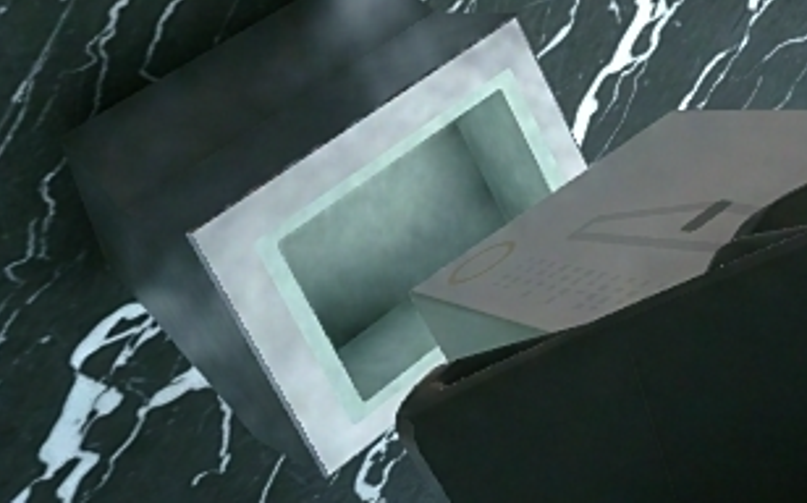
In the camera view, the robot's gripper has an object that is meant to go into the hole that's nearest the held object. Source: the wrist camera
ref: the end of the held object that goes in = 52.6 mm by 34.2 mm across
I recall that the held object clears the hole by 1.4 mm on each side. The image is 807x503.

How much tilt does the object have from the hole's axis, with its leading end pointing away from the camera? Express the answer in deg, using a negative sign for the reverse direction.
+10
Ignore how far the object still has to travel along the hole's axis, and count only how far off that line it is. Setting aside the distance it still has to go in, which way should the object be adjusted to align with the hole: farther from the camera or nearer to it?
Farther
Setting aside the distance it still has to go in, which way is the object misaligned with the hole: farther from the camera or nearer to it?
Nearer
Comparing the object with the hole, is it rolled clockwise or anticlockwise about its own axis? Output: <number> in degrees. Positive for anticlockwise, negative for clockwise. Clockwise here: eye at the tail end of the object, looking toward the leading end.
0
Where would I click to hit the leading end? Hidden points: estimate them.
[596, 288]
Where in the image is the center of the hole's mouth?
[434, 241]
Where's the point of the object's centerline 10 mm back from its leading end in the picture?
[624, 295]
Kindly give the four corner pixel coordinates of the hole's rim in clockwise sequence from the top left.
[274, 243], [500, 87], [575, 239], [363, 403]
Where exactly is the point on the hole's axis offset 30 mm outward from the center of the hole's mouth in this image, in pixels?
[513, 262]
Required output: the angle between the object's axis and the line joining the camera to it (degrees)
26
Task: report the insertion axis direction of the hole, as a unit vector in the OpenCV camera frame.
[-0.58, 0.00, 0.81]
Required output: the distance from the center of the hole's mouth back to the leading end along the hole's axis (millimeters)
71.5
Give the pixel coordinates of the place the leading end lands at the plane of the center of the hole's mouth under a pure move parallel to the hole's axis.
[387, 231]
